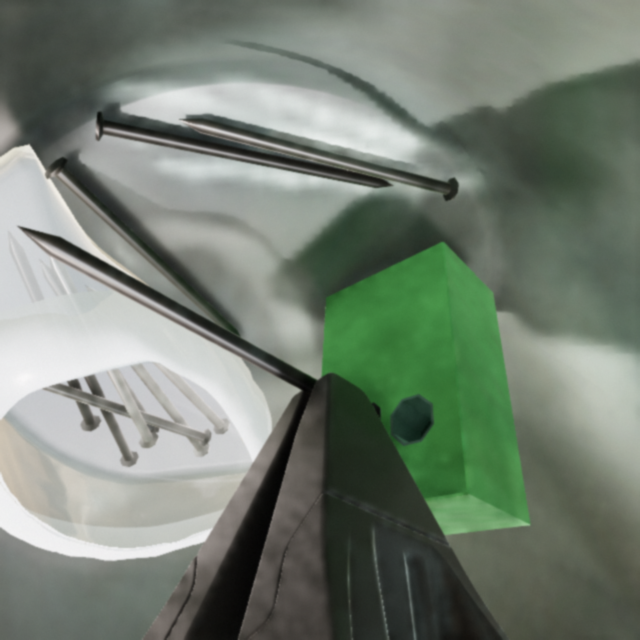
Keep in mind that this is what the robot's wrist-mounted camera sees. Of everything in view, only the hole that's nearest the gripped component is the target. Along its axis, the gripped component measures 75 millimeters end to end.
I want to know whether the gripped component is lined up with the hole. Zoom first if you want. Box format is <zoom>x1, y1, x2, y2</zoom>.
<zoom>240, 320, 440, 520</zoom>
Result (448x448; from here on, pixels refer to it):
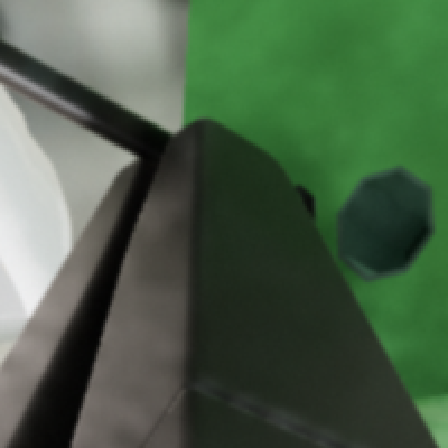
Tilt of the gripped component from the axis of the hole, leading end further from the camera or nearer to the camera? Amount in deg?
5° nearer
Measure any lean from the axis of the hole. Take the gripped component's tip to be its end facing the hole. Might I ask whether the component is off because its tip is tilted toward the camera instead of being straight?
Yes
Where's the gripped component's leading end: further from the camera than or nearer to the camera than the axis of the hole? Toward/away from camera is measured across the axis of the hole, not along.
Nearer
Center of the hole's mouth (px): [383, 223]
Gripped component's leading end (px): [294, 220]
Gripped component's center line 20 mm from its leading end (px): [142, 137]
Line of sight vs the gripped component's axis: 48°
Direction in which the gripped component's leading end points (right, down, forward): [0.72, 0.46, 0.52]
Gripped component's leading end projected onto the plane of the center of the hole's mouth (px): [372, 264]
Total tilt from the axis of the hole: 5°
